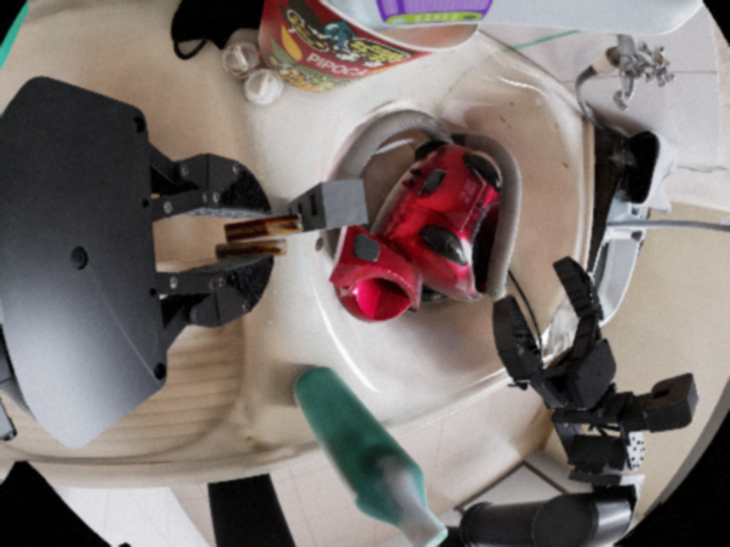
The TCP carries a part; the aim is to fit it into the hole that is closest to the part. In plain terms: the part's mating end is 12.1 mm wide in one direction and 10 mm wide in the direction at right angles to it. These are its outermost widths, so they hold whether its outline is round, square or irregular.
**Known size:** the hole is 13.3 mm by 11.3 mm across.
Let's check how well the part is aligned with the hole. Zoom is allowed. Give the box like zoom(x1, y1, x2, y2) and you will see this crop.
zoom(200, 160, 350, 310)
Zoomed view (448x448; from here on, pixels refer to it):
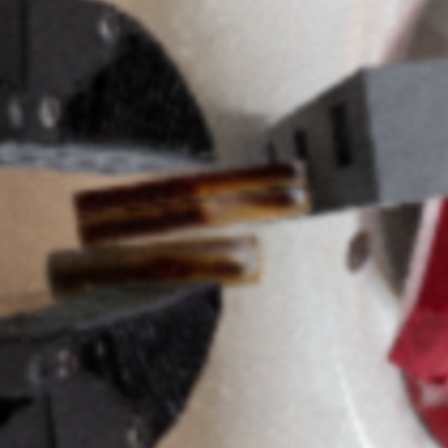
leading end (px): (304, 188)
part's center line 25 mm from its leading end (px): (199, 202)
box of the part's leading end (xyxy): [296, 159, 312, 215]
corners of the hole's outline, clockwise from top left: (293, 129), (303, 123), (311, 178), (300, 181)
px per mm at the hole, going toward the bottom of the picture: 4.1
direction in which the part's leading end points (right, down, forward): [0.90, -0.17, 0.41]
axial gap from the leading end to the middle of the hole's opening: 2.5 mm
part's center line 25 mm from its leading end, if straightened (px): (199, 203)
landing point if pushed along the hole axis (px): (314, 186)

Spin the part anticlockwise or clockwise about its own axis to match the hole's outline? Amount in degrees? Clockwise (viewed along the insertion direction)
Hard to tell from this view: somewhere between 33 degrees clockwise and 7 degrees anticlockwise. A closer look or another angle would help.

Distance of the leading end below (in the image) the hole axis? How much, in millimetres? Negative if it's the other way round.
8.4

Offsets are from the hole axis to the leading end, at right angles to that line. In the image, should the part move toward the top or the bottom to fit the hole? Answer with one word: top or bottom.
top

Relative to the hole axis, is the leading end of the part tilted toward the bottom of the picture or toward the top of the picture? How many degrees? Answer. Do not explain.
down, 1 degree

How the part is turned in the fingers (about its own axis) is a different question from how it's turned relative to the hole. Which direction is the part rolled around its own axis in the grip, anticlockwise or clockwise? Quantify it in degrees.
Unclear from this view: somewhere between 16 degrees clockwise and 24 degrees anticlockwise. I'd look again from closer, or from another side.

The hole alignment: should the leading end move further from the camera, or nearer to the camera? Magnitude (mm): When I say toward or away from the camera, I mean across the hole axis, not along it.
Can't tell exactly from this view: probably between 1.0 mm further and 18.0 mm further. A closer look or another angle would help.

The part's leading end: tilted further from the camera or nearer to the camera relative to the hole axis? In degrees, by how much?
nearer, 1 degree
